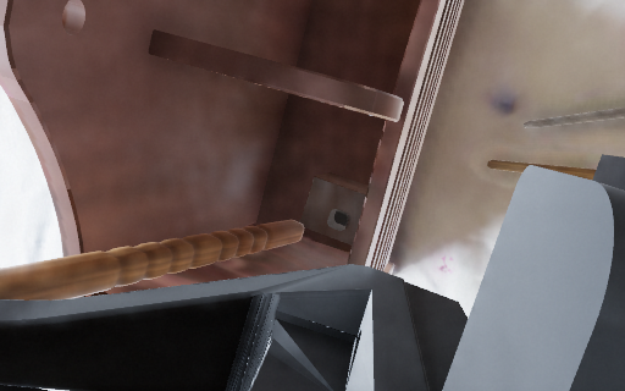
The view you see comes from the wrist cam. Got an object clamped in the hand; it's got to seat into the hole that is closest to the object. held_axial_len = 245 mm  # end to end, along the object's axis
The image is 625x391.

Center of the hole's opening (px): (337, 219)
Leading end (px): (294, 230)
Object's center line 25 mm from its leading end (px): (262, 237)
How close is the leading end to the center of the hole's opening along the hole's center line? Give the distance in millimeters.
Can't tell exactly when looking along the axis: probably 20 to 45 mm. A side view would help.
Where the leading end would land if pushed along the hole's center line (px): (316, 218)
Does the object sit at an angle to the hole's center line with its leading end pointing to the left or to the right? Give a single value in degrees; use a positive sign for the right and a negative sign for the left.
8
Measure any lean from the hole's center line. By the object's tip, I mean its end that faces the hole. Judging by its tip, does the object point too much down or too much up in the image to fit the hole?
down
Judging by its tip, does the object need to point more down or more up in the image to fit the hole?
up
